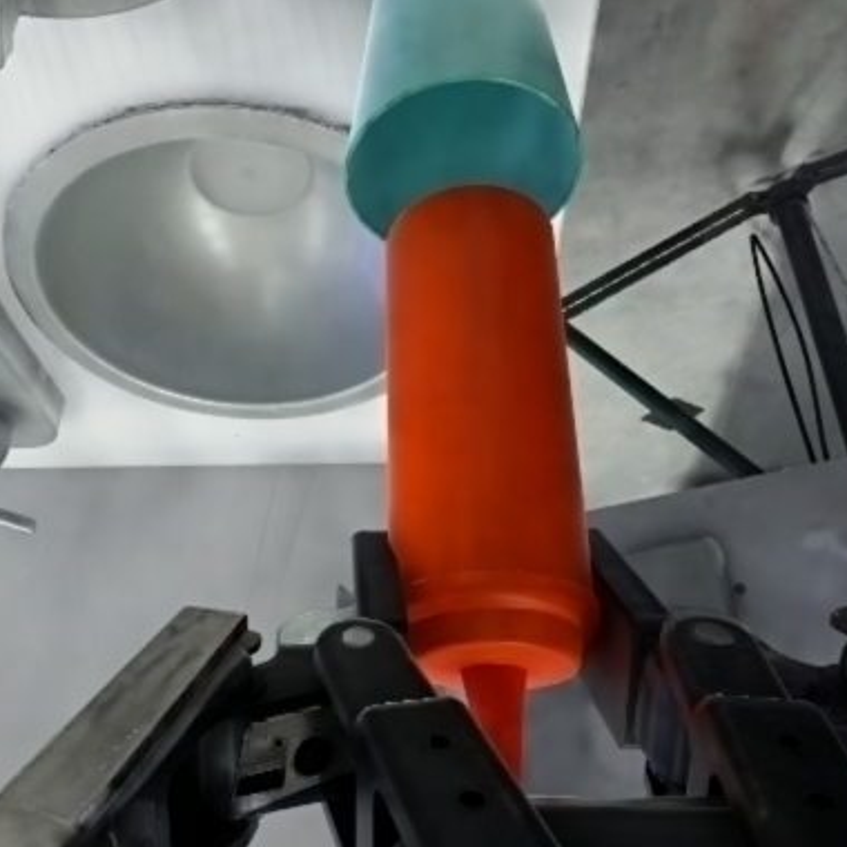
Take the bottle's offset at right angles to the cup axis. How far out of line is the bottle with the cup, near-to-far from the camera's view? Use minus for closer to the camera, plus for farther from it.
+11.4 mm

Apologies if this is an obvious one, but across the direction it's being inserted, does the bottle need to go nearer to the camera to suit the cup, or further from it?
nearer

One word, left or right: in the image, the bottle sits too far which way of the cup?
right
